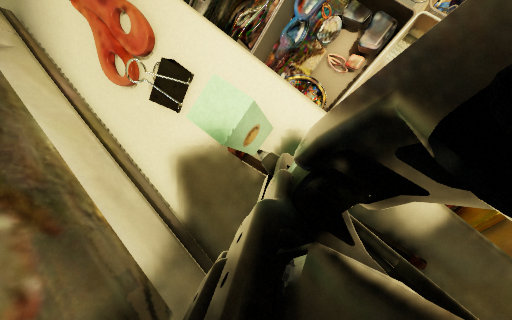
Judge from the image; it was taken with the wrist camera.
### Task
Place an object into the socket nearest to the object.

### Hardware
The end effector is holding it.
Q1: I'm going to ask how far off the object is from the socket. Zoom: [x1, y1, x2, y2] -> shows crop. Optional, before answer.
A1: [200, 90, 300, 190]
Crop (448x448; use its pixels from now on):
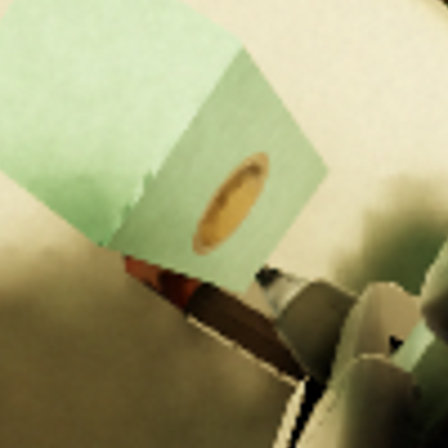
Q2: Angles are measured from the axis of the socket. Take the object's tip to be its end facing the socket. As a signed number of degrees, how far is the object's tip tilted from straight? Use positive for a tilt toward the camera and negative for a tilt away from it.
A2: -10°
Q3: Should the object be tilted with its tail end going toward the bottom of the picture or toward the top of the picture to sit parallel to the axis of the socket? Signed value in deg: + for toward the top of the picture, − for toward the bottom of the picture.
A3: 4
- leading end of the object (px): [260, 271]
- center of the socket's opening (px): [232, 205]
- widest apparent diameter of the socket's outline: 98 px
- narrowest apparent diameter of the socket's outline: 33 px
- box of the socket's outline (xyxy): [200, 163, 262, 246]
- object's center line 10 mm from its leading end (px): [311, 315]
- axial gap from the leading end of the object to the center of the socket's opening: 7.6 mm
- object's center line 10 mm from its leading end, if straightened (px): [317, 312]
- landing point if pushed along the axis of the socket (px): [218, 241]
